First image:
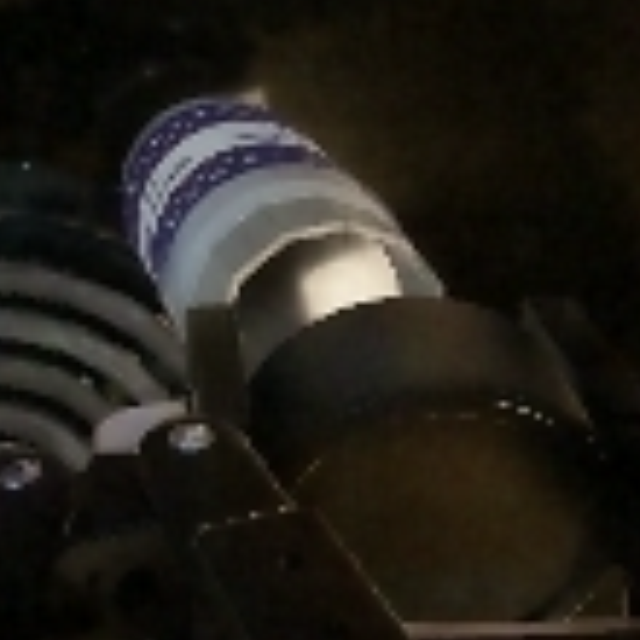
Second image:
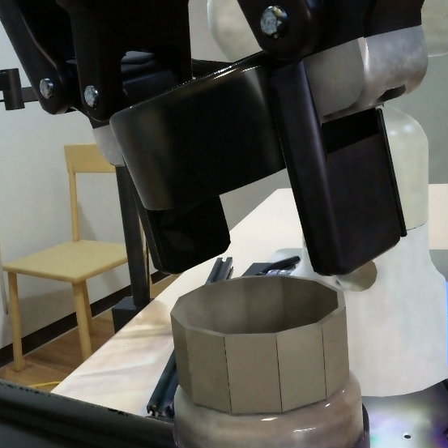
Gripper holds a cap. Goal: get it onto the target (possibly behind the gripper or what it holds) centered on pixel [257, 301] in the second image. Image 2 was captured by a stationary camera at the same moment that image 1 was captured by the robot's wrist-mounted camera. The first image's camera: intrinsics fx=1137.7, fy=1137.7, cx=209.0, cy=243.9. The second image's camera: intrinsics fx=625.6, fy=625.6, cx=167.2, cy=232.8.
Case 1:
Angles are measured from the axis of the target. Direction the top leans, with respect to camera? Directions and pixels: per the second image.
Toward the camera.
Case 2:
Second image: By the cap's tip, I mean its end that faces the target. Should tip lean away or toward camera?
toward
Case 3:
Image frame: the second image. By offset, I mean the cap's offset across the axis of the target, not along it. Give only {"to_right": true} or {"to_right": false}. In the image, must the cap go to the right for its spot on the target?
{"to_right": true}
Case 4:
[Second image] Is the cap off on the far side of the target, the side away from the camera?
No
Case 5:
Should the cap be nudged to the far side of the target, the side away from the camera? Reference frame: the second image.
Yes
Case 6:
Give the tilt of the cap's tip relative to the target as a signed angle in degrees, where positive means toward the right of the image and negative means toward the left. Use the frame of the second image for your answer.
+14°
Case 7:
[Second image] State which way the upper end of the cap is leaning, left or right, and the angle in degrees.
Left, 14 degrees
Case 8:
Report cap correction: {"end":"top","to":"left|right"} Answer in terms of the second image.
{"end":"top","to":"right"}
